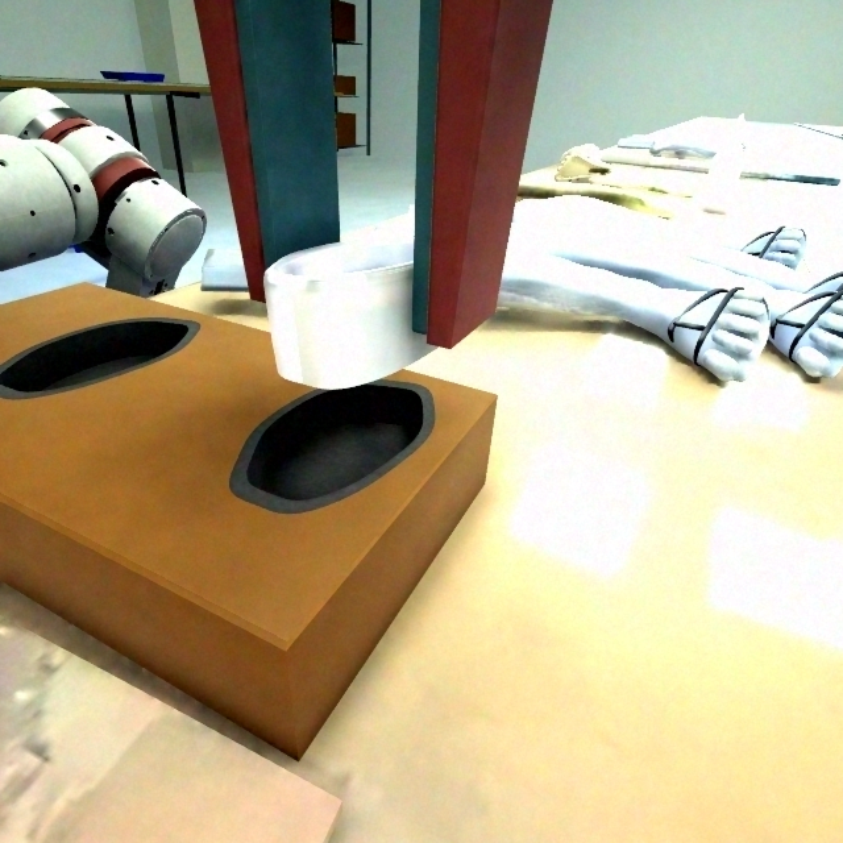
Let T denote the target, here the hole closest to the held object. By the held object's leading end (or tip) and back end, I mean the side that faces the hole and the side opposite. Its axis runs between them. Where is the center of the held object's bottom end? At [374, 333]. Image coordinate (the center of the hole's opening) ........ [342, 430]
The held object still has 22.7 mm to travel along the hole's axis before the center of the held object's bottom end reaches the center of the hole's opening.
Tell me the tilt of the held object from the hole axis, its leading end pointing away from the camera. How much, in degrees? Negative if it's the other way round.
1
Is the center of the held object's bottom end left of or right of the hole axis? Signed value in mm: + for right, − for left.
6.6
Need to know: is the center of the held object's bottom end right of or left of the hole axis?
Right
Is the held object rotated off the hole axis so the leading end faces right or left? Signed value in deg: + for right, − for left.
2
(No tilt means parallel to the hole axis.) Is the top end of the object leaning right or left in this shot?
Left.
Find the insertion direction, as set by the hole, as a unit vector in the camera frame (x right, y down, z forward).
[-0.06, 0.85, 0.52]
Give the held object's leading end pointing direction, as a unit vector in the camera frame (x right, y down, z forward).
[-0.03, 0.84, 0.53]
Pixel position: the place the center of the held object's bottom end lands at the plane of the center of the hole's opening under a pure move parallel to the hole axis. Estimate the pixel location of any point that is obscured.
[372, 431]
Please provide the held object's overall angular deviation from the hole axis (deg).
2°
